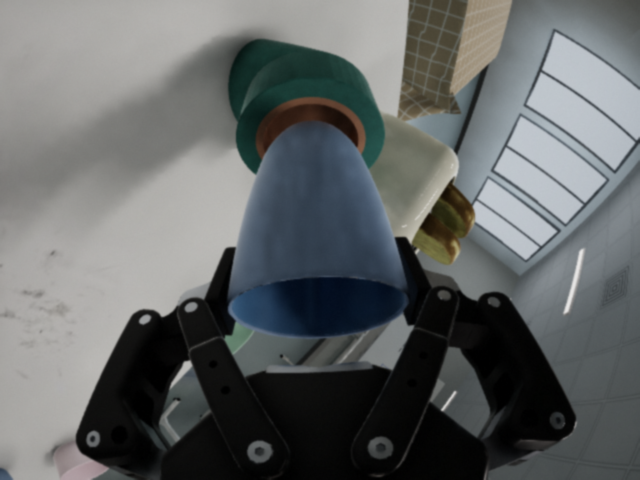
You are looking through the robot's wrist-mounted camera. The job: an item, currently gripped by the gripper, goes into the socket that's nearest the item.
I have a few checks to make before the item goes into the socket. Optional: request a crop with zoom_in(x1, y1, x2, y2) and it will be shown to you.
zoom_in(100, 20, 480, 400)
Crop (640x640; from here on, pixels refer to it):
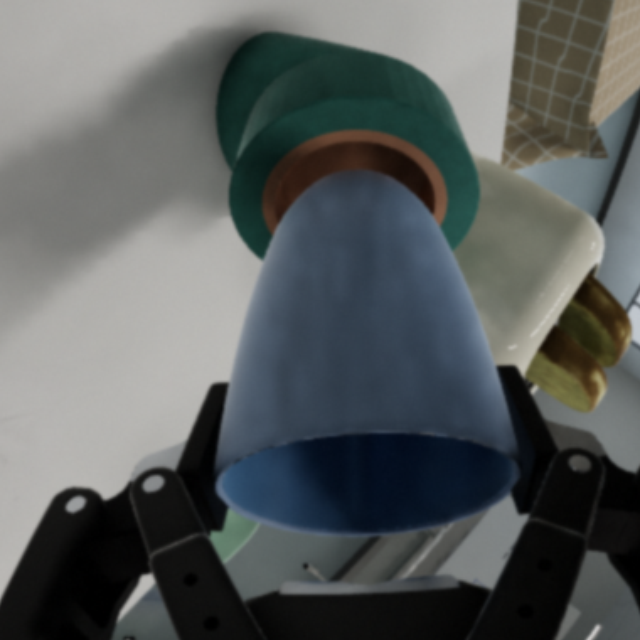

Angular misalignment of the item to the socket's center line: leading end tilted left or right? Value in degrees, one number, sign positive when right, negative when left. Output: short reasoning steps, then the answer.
Leading end at (356, 219)
50 mm back along its center line: (360, 315)
If it were straight, that would be at (361, 322)
The difference has a component of 0.5 px left
At about 3.16 px/mm, that's 0.5 / 3.16 = 0.2 mm
Its rear end leans asin(0.2 / 50) = 0° that way
Answer: 0

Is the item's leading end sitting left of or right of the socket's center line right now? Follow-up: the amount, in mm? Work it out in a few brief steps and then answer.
Leading end at (356, 219), socket at (354, 209)
Gap along the axis ≈ 5.4 mm
Pushed straight in, it lands at (356, 210)
Its miss has a component of 1.0 px right
Scale that way ≈ 2.54 px/mm
Offset = 1.0 / 2.54 = 0.4 mm
Answer: right, 0.4 mm

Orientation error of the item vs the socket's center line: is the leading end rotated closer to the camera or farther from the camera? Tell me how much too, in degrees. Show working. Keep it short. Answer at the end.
Leading end at (356, 219)
50 mm back along its center line: (360, 315)
If it were straight, that would be at (361, 322)
The difference has a component of 6.6 px closer to the camera
At about 1.89 px/mm, that's 6.6 / 1.89 = 3.5 mm
Its rear end leans asin(3.5 / 50) = 4° that way, so its leading end points farther from the camera
Answer: farther, 4°
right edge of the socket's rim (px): (434, 207)
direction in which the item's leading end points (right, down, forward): [-0.04, -0.82, 0.57]
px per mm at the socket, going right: 2.5
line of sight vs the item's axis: 37°
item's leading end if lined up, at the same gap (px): (355, 217)
